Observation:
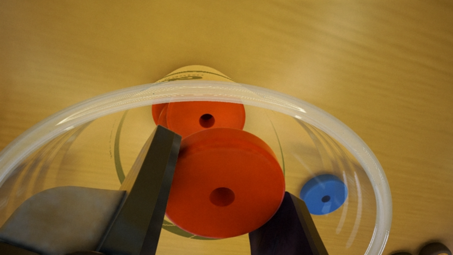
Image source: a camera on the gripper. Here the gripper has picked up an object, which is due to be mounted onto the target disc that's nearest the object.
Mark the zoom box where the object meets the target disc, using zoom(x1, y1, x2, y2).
zoom(120, 15, 360, 255)
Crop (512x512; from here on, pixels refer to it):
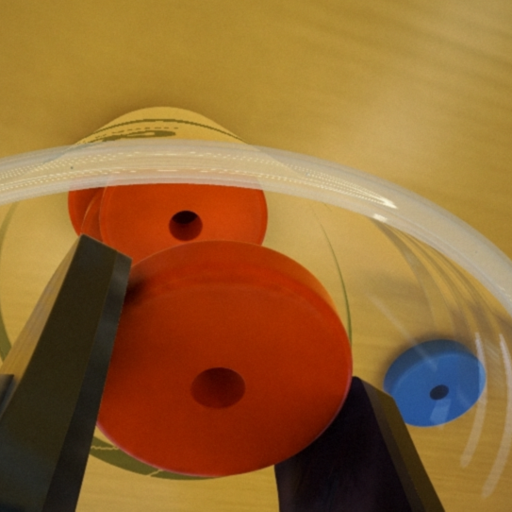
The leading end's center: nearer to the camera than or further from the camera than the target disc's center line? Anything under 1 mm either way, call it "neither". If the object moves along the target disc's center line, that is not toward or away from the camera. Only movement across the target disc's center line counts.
neither
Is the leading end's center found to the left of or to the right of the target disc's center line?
Right
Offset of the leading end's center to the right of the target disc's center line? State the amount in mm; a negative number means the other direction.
2.5
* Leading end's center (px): [215, 345]
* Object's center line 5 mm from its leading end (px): [217, 368]
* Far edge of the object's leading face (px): [226, 433]
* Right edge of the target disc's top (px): [268, 215]
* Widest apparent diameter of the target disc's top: 168 px
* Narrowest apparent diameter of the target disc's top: 150 px
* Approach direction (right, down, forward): [-0.12, -0.46, 0.88]
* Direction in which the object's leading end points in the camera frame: [-0.06, -0.47, 0.88]
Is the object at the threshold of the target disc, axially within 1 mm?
No
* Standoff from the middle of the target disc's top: 42.0 mm
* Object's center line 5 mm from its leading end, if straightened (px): [219, 367]
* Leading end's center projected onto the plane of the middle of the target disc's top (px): [196, 226]
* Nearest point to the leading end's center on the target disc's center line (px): [199, 346]
